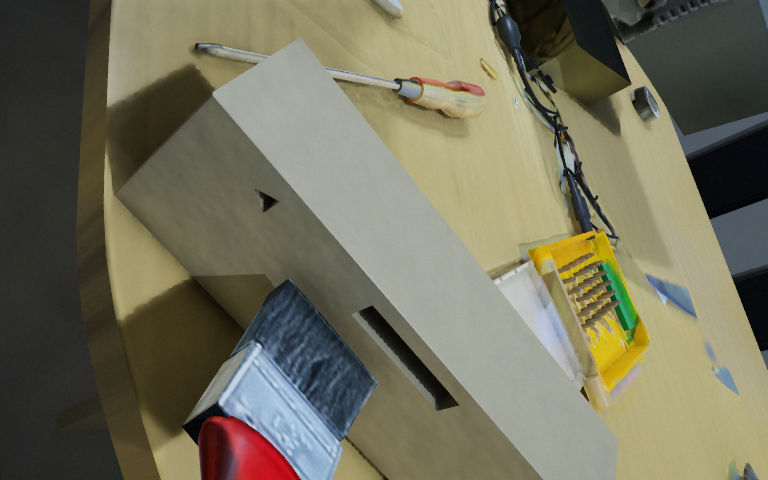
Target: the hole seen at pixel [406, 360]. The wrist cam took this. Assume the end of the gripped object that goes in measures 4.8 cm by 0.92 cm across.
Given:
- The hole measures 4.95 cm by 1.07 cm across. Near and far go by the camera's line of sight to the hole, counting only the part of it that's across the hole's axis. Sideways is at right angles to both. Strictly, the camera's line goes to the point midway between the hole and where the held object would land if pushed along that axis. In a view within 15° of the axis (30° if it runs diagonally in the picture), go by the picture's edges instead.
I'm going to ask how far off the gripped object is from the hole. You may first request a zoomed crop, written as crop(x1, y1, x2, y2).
crop(160, 100, 540, 480)
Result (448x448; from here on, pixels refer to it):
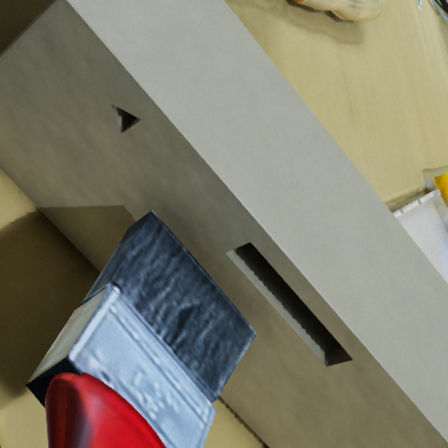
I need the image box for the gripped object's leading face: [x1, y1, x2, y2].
[130, 208, 257, 348]
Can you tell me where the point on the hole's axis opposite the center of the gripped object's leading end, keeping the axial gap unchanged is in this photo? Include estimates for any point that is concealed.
(281, 326)
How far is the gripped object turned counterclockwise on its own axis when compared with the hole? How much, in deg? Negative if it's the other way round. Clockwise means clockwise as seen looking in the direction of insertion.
+2
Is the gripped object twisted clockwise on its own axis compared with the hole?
No
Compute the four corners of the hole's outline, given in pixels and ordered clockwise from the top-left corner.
(225, 253), (250, 241), (353, 359), (326, 366)
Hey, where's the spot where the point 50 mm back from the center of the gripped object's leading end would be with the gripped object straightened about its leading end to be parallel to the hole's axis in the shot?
(102, 423)
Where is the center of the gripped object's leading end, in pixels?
(194, 280)
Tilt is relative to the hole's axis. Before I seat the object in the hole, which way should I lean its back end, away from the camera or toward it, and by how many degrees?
Away from the camera, by 23 degrees.
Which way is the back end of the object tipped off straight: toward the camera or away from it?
The back end is tipped toward the camera.
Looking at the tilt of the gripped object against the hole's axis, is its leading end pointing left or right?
Left
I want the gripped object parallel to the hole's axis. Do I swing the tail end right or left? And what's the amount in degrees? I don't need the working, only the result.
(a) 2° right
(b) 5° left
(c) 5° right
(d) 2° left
b
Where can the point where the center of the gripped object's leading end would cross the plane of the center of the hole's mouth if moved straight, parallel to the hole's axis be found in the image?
(205, 262)
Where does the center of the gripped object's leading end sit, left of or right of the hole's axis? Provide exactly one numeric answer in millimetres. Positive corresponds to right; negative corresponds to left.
-28
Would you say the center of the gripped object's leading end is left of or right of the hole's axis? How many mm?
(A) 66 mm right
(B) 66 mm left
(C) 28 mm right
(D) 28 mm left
D
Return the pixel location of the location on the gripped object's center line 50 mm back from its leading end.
(143, 380)
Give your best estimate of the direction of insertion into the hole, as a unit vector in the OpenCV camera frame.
[0.36, -0.55, 0.75]
